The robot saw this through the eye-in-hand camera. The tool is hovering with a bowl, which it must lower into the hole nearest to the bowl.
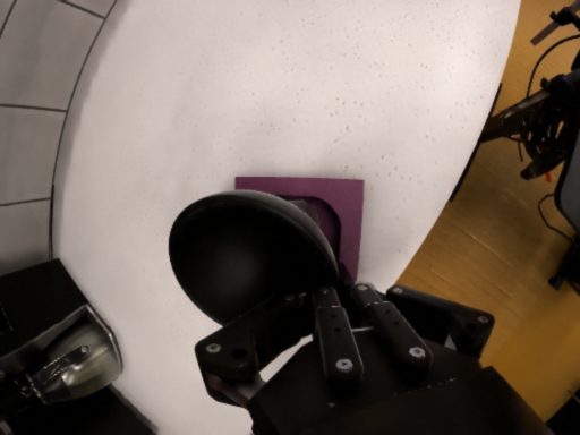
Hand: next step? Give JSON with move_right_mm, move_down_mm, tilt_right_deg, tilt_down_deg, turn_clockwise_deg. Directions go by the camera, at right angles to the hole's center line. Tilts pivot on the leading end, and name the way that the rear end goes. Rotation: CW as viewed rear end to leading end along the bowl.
{"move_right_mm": 13.6, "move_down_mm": 7.7, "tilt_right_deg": -1, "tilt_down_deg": -18, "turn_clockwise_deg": 0}
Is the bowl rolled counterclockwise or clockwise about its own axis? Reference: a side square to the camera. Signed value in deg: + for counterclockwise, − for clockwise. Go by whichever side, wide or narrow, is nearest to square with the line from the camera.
+27.5
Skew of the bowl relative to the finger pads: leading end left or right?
Right
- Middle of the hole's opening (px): (292, 243)
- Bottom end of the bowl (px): (272, 236)
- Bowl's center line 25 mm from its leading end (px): (262, 252)
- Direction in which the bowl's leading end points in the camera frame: [0.25, -0.43, 0.87]
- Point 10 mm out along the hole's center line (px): (289, 246)
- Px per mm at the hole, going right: 1.1
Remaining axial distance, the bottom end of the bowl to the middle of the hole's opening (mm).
Unclear at this size: about 6 to 29 mm. A closer look would settle it.
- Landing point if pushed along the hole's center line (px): (277, 233)
